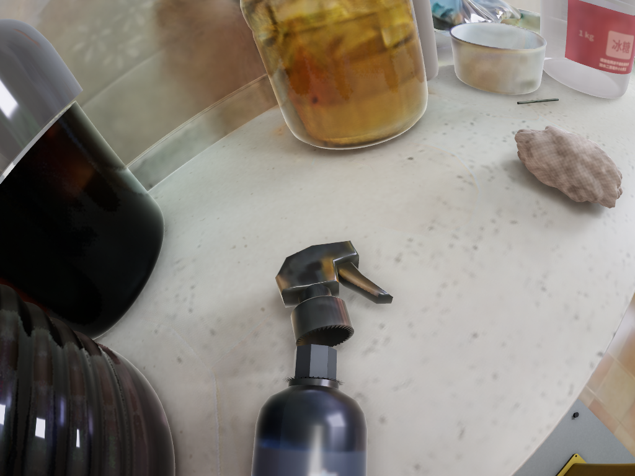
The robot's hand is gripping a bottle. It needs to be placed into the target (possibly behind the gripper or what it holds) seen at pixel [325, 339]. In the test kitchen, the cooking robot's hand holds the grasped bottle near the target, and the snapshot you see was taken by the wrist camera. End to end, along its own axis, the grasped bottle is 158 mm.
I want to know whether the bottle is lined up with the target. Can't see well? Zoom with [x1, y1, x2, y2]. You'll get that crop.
[240, 296, 420, 476]
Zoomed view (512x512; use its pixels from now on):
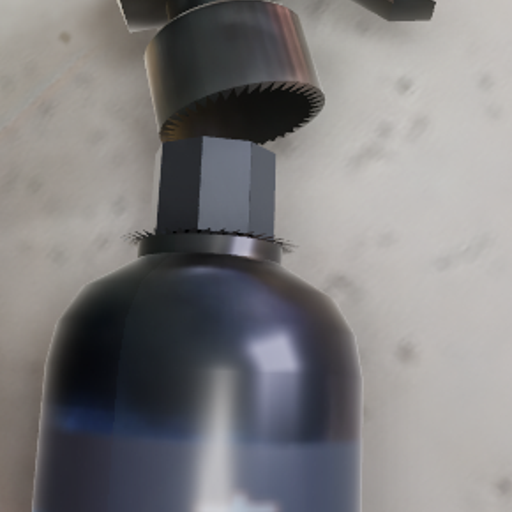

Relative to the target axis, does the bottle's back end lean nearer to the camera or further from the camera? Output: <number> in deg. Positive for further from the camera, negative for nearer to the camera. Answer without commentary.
3

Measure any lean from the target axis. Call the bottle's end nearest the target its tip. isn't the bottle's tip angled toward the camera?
yes

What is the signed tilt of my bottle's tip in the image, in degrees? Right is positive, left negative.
15°

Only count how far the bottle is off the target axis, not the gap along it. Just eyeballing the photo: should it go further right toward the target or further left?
It should go further right.

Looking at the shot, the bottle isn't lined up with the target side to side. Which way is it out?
Left

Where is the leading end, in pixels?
[214, 155]

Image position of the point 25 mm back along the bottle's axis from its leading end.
[207, 297]

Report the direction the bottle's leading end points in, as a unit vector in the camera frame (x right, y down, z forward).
[0.04, -0.78, 0.62]

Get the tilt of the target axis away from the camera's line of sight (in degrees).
68°

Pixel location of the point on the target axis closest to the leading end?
[249, 147]

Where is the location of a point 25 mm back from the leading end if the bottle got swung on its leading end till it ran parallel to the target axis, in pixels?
[247, 292]

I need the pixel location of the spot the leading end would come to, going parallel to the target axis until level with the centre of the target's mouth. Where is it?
[208, 129]
